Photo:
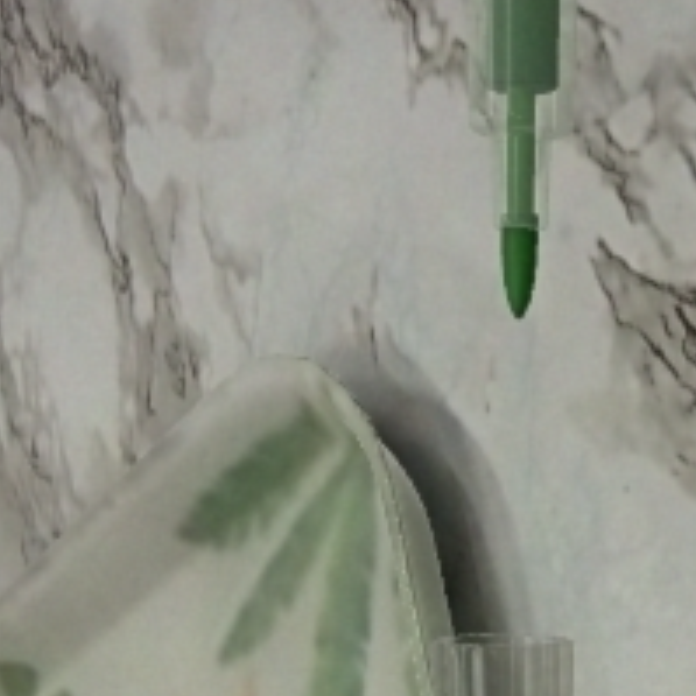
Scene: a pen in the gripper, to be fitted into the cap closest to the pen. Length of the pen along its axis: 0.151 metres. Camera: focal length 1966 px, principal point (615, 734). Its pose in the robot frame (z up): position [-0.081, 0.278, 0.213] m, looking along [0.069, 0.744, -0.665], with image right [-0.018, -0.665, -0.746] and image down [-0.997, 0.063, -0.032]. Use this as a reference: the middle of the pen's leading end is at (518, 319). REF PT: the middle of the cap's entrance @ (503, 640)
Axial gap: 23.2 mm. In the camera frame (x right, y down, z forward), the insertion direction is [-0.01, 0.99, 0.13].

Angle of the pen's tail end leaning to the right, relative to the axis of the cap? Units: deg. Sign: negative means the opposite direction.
1
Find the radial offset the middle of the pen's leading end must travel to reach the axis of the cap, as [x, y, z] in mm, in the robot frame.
[0.6, 2.9, -0.9]
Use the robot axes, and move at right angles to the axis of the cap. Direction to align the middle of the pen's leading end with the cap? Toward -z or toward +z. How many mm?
-z, 1 mm
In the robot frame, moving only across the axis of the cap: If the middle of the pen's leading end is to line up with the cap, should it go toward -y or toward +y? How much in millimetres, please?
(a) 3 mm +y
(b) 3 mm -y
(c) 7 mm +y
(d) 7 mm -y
a
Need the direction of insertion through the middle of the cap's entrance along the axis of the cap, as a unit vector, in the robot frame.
[-0.98, 0.16, -0.11]
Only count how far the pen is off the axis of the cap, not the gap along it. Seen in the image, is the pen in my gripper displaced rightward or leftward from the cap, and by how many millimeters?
Rightward, 1 mm
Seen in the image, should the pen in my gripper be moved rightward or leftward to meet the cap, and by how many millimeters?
Leftward, 1 mm
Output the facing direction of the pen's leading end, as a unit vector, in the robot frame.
[-0.98, 0.17, -0.11]
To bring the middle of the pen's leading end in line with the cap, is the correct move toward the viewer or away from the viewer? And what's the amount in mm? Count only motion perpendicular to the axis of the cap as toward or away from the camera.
Unclear from this view: somewhere between 1 mm toward and 12 mm away. A closer look or another angle would help.
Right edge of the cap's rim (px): (560, 640)
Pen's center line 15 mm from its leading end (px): (521, 102)
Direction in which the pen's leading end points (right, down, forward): [-0.02, 0.99, 0.13]
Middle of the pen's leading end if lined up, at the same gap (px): (502, 322)
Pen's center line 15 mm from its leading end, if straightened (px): (518, 102)
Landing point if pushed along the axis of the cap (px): (518, 644)
